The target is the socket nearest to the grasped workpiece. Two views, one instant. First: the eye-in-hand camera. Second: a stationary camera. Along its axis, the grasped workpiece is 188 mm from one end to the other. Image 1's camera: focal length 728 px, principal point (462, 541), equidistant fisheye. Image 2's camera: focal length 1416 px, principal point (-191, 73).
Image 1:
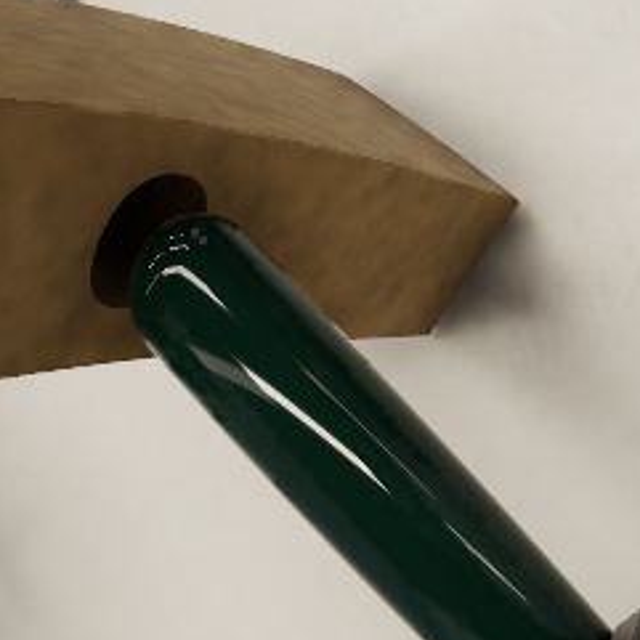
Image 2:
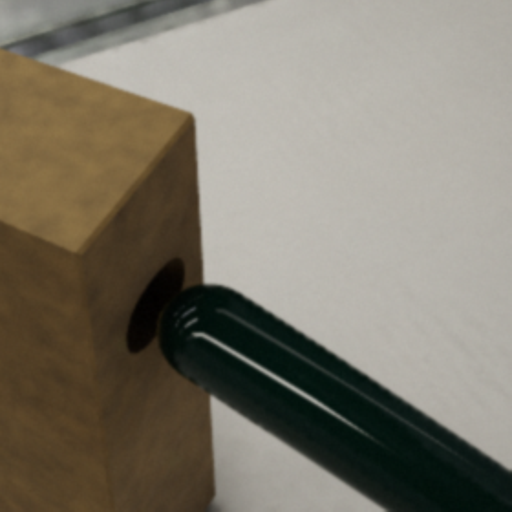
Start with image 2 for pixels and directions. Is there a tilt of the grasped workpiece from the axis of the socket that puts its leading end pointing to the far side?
no
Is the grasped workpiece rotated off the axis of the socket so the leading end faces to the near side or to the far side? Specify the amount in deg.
near side, 4°
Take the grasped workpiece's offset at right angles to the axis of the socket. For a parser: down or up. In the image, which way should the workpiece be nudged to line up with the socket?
down
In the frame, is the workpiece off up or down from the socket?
up
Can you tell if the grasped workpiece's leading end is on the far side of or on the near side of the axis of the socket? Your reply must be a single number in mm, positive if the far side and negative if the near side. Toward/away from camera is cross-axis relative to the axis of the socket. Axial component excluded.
0
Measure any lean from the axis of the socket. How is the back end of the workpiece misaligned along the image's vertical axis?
Tilted down
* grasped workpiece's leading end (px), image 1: (156, 246)
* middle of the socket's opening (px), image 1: (148, 243)
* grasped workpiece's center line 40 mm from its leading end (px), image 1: (443, 556)
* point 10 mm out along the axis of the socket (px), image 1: (198, 300)
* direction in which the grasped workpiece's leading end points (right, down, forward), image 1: [-0.68, -0.73, 0.01]
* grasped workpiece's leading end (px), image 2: (169, 306)
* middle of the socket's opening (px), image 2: (156, 305)
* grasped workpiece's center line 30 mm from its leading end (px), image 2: (368, 438)
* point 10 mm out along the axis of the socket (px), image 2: (222, 334)
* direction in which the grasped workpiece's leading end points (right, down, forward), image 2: [-0.70, -0.47, 0.54]
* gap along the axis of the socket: 2 mm
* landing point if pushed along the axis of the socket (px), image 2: (158, 301)
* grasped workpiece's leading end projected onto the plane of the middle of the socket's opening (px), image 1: (149, 237)
